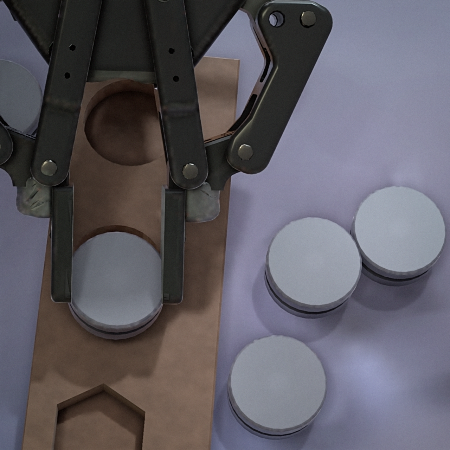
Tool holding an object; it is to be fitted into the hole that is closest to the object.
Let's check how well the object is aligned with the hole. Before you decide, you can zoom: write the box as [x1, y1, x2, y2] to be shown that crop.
[0, 120, 280, 400]
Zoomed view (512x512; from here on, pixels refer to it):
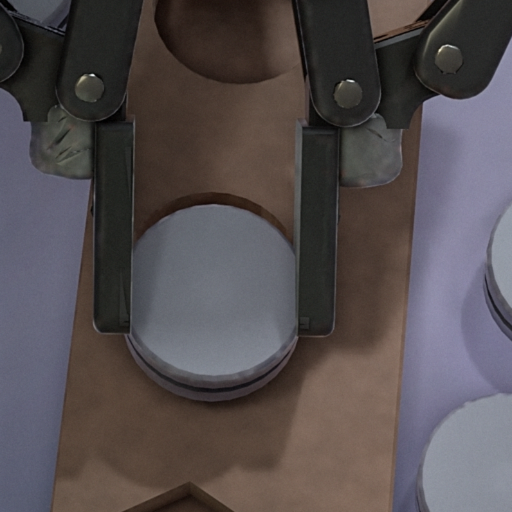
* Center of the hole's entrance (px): (211, 276)
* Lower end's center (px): (211, 317)
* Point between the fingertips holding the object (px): (213, 327)
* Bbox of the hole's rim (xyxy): [119, 191, 302, 363]
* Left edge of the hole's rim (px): (119, 279)
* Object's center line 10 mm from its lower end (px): (213, 300)
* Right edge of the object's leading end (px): (300, 315)
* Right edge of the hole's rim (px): (302, 274)
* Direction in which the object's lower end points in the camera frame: [-0.10, 0.35, 0.93]
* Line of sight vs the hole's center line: 19 degrees
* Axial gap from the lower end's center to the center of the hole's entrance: 7.1 mm
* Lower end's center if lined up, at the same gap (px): (210, 264)

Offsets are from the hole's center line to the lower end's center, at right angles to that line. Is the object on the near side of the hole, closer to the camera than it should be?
Yes

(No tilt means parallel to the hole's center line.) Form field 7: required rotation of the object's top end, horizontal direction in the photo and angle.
Left, 2°

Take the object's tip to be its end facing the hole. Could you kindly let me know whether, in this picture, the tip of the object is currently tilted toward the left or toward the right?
The tip is tilted toward the left.
